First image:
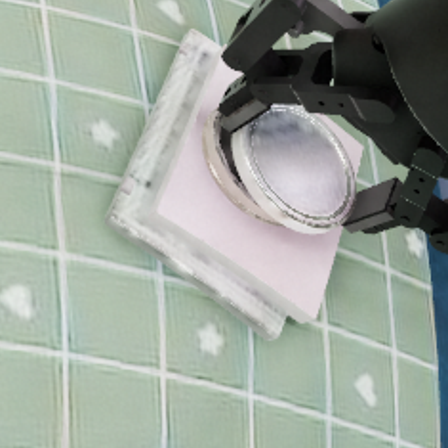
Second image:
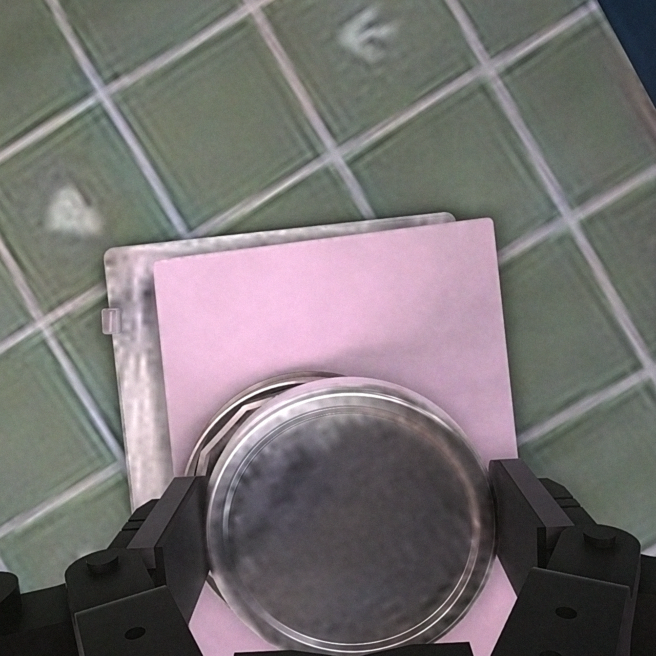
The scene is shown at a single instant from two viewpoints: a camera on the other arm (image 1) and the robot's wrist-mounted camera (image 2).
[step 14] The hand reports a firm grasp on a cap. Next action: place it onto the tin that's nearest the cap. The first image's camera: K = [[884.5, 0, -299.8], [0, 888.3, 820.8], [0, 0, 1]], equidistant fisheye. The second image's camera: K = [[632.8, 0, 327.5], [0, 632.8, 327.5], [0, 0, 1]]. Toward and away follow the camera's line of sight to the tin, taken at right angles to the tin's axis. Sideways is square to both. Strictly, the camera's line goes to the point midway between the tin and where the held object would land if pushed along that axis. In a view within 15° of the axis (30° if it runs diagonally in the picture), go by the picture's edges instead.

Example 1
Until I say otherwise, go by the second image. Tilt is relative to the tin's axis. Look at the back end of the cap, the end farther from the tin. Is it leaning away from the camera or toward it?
Away
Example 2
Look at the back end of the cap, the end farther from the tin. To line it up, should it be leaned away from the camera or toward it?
Toward it
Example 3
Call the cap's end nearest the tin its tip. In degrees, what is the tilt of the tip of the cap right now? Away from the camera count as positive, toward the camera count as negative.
-4°
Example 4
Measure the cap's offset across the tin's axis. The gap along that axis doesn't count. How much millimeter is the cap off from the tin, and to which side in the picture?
10 mm to the right
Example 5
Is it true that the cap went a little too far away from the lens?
No
